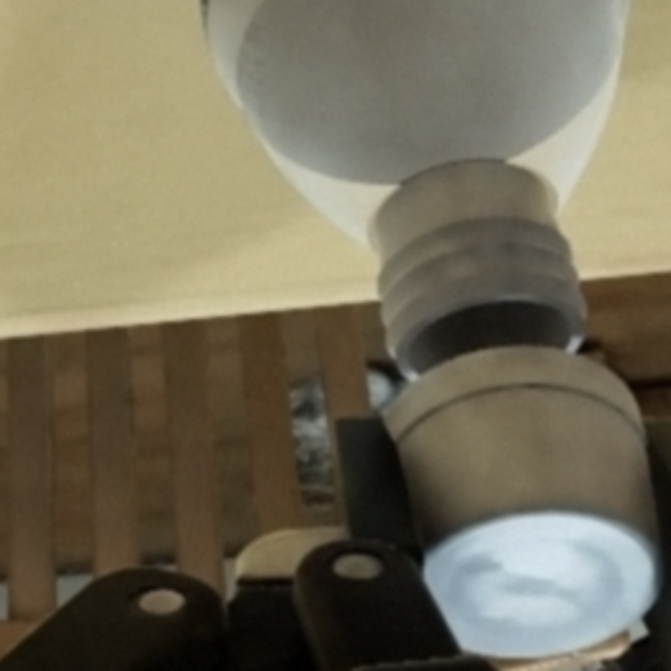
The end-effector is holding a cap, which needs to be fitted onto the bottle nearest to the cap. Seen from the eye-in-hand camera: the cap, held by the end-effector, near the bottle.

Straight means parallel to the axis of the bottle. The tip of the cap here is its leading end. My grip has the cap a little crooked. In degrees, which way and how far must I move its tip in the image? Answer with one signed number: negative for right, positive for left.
2°

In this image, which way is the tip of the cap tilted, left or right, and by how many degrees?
Right, 2 degrees

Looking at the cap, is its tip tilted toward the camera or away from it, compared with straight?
away
